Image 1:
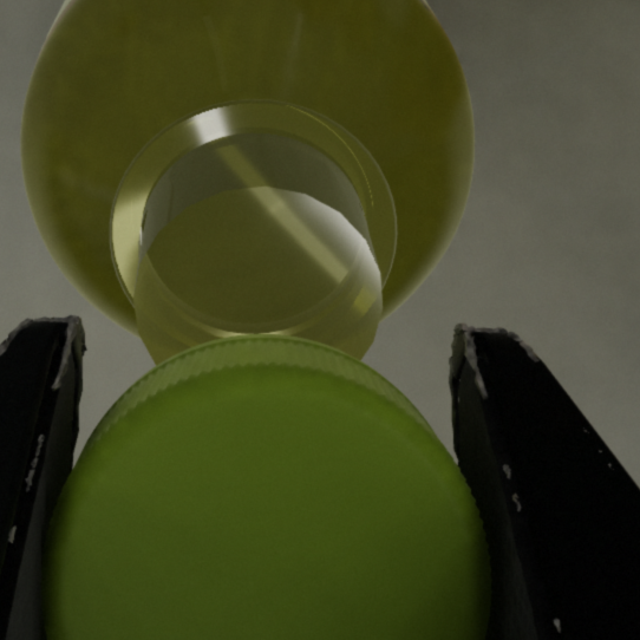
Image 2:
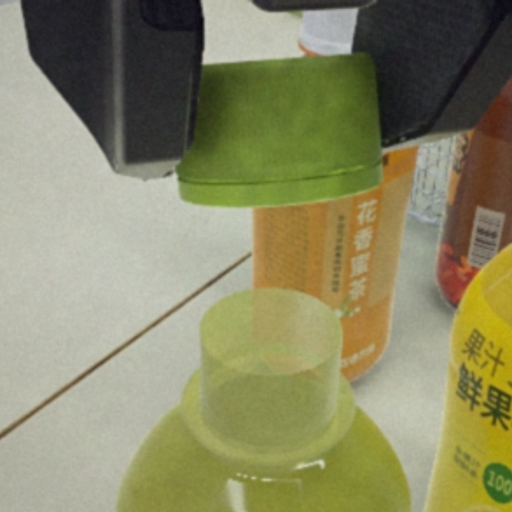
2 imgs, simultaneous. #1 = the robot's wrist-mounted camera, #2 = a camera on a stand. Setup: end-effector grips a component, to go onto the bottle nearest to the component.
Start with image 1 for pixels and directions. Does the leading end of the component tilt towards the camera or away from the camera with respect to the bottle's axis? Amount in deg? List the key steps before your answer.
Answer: Leading end at (262, 522)
10 mm back along its center line: (264, 558)
If it were straight, that would be at (266, 608)
The difference has a component of 43.1 px towards the camera
At about 11.66 px/mm, that's 43.1 / 11.66 = 3.7 mm
Its rear end leans asin(3.7 / 10) = 22° that way, so its leading end points away from the camera
So: 22 degrees away
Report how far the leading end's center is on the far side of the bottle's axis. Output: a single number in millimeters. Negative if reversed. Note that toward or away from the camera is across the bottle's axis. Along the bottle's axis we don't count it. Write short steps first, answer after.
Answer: Image 1: leading end at (262, 522), bottle at (258, 303)
Image 2: leading end at (282, 190), bottle at (271, 328)
Let g be the gap along the axis, d the offset away from image 1's camera, and s the offset to the right in image 1
s ≈ -0.7 mm
In image 1 it looks 16.8 mm out along the axis: 0.44 g + 0.9 d + 0.01 s = 16.8
In image 2 it looks 20.1 mm out along the axis: 0.79 g - 0.58 d + 0.22 s = 20.1
Solving: g = 29.0 mm, d = 4.5 mm
So: 4.5
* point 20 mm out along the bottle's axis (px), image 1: (265, 410)
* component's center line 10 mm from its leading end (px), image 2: (275, 119)
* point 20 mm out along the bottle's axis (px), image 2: (274, 227)
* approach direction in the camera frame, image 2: [-0.08, 0.80, 0.60]
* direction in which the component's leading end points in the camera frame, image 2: [0.07, 0.95, 0.29]
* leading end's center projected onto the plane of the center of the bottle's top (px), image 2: (277, 345)
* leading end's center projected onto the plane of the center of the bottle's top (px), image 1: (253, 345)
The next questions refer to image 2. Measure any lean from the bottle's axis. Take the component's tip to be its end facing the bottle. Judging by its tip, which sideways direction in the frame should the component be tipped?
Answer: Left
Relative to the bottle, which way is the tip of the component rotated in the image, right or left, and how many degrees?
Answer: Right, 7 degrees
